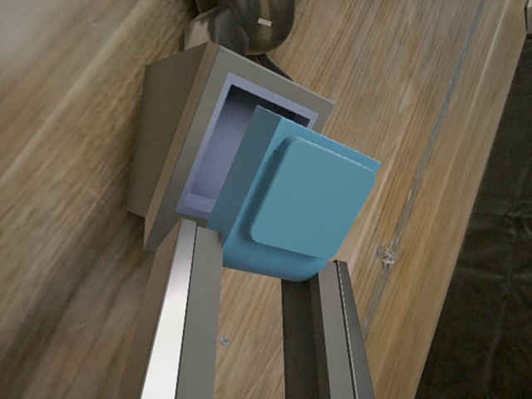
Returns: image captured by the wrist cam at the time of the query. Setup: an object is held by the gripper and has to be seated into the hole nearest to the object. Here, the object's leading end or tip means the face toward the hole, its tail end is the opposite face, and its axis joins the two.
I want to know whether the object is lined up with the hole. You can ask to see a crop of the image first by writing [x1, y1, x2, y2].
[100, 30, 380, 310]
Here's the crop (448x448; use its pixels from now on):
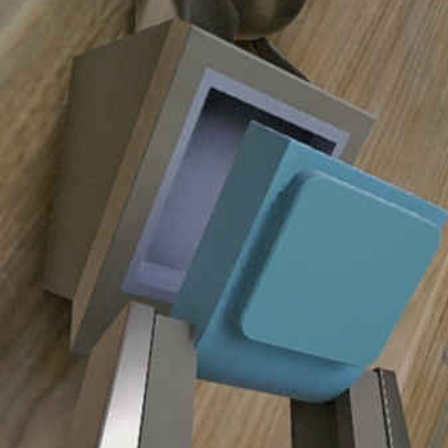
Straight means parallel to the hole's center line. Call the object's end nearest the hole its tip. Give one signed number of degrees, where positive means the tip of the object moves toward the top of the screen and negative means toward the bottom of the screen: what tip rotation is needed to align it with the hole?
4
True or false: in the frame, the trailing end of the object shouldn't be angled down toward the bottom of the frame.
False
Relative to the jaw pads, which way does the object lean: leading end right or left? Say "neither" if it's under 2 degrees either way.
neither
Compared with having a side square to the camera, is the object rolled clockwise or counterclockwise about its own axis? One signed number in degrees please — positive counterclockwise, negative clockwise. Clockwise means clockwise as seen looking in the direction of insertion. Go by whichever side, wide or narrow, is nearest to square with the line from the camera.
28
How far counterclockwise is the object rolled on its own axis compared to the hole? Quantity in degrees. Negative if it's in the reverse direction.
-1
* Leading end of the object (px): [272, 268]
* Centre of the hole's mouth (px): [234, 212]
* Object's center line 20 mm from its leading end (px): [312, 316]
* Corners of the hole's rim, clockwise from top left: [210, 86], [337, 143], [253, 313], [133, 281]
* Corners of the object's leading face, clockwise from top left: [250, 119], [390, 184], [289, 385], [151, 355]
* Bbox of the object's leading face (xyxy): [151, 119, 390, 385]
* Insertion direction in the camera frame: [-0.28, -0.45, 0.85]
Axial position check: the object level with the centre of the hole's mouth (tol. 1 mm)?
No
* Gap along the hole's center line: 31 mm
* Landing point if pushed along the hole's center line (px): [235, 211]
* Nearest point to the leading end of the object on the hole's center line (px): [271, 270]
